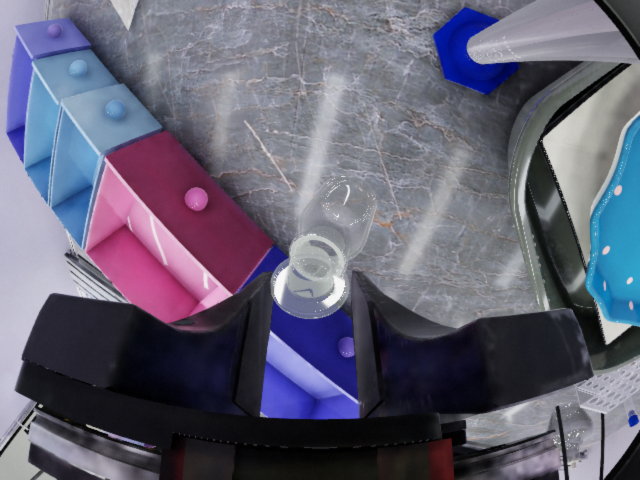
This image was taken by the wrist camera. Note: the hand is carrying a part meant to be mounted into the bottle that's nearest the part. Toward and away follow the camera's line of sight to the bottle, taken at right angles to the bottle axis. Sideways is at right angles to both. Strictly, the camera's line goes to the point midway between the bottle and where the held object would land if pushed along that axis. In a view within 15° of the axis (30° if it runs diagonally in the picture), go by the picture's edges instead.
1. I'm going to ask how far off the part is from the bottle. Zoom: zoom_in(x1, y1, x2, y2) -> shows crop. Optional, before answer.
zoom_in(270, 210, 370, 310)
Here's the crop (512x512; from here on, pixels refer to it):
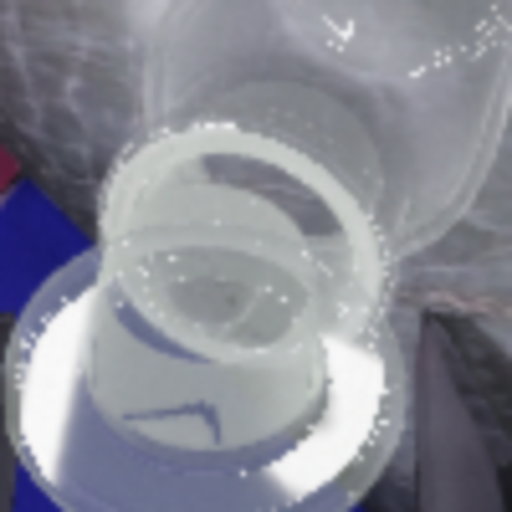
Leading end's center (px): (207, 276)
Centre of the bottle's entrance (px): (240, 254)
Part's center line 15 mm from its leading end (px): (205, 358)
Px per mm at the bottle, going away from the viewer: 7.1
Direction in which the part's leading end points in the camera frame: [-0.01, -0.46, 0.89]
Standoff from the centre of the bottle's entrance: 5.6 mm
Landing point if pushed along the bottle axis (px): (224, 246)

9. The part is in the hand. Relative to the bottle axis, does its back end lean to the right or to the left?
Right

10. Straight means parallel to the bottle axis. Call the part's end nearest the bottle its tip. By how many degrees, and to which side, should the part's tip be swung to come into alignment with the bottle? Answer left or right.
14 degrees, right

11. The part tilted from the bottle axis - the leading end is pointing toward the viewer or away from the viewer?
Away

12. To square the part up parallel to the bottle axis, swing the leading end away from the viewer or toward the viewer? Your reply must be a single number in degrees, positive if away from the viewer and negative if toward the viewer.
-12

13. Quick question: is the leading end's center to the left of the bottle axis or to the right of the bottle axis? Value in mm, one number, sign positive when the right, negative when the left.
-2.0
